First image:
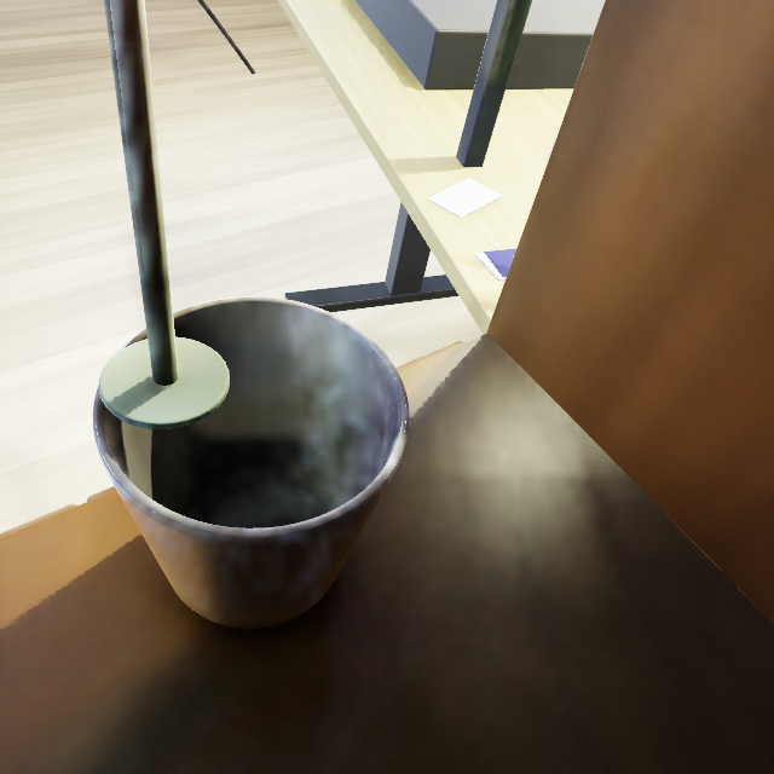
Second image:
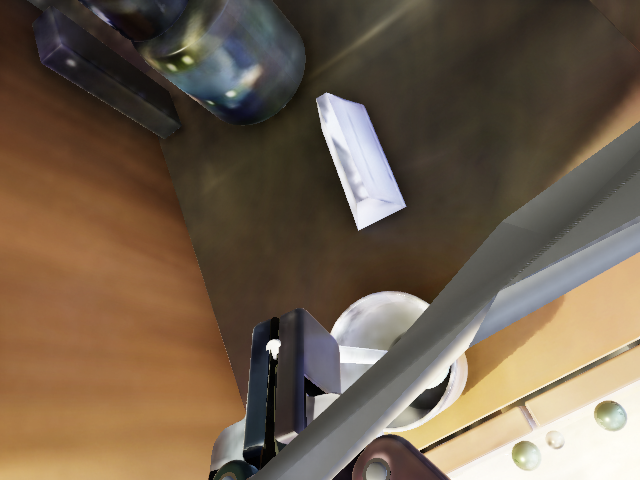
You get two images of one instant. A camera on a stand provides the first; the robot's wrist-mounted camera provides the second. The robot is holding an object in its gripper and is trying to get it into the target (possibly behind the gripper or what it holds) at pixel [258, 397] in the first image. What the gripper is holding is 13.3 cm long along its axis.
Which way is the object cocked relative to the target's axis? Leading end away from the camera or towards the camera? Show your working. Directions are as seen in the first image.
If it were straight, the object would be seen about 42° from end-on
It's seen about 45° from end-on
Its rear end leans 45 - 42 = 3° away from the camera, so its leading end points towards the camera
So: Towards
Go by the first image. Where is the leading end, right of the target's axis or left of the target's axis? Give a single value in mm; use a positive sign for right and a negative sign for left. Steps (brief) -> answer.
Leading end at [166, 383], target at [258, 397]
Gap along the axis ≈ 3.4 mm
Pushed straight in, it lands at [167, 394]
Its miss has a component of 90.1 px left
Scale that way ≈ 4.77 px/mm
Offset = 90.1 / 4.77 = 18.9 mm
So: -18.9
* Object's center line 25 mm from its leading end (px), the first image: [155, 288]
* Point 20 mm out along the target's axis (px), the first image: [259, 332]
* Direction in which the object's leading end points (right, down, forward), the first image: [-0.15, 0.70, 0.70]
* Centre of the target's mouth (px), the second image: [386, 358]
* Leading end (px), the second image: [422, 360]
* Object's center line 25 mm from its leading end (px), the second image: [406, 359]
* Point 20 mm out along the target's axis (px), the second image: [371, 355]
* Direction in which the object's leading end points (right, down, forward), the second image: [0.45, 0.21, 0.87]
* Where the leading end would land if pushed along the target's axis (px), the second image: [424, 360]
